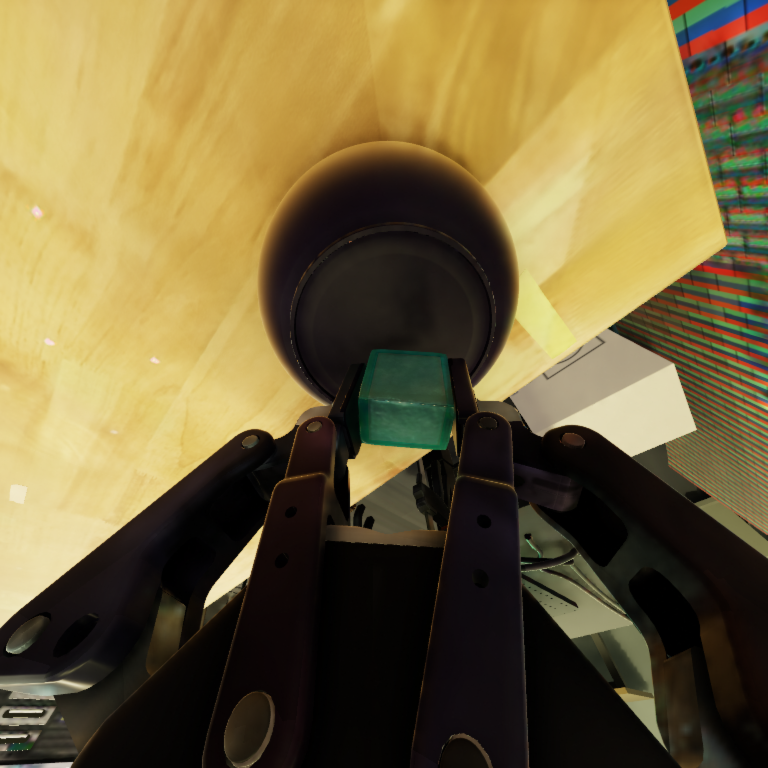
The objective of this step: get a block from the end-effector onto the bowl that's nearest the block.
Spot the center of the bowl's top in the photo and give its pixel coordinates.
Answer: x=393, y=340

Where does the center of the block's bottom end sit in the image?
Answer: x=407, y=373

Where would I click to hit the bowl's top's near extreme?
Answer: x=371, y=233

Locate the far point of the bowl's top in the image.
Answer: x=408, y=411

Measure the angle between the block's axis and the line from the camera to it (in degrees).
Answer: 34

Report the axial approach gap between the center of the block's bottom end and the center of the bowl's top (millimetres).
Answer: 22

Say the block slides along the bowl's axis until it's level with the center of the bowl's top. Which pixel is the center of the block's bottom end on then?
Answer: x=402, y=351

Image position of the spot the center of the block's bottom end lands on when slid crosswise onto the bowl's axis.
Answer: x=397, y=362

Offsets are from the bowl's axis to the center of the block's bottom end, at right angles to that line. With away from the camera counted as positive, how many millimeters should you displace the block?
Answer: -7 mm

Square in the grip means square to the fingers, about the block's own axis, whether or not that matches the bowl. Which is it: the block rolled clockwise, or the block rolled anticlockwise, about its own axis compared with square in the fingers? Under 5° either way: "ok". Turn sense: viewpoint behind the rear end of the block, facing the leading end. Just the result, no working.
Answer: clockwise

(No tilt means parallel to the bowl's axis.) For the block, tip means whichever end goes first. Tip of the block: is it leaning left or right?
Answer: Right.

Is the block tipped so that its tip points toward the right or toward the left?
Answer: Its tip points toward the right.
